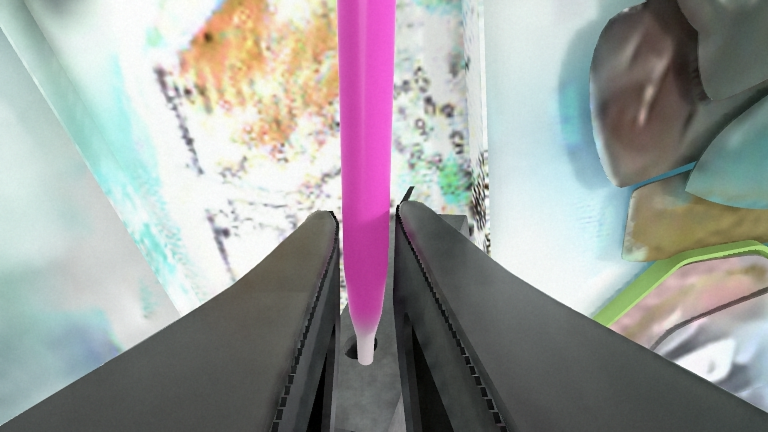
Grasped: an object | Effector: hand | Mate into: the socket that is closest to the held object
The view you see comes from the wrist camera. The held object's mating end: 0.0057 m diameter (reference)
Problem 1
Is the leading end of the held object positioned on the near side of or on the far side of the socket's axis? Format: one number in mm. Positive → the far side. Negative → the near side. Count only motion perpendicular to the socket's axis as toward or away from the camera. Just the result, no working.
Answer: -6.8

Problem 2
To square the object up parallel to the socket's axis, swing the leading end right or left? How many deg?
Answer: right, 11°

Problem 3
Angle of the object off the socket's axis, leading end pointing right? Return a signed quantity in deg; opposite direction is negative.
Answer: -11
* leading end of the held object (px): (365, 359)
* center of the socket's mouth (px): (360, 345)
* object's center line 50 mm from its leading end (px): (366, 98)
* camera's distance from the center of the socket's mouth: 10.8 cm
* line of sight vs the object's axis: 42°
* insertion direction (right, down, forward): [0.18, 0.82, 0.54]
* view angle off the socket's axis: 45°
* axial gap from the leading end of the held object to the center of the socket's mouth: 3.1 mm
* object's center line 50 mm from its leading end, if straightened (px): (290, 105)
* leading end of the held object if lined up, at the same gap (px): (357, 334)
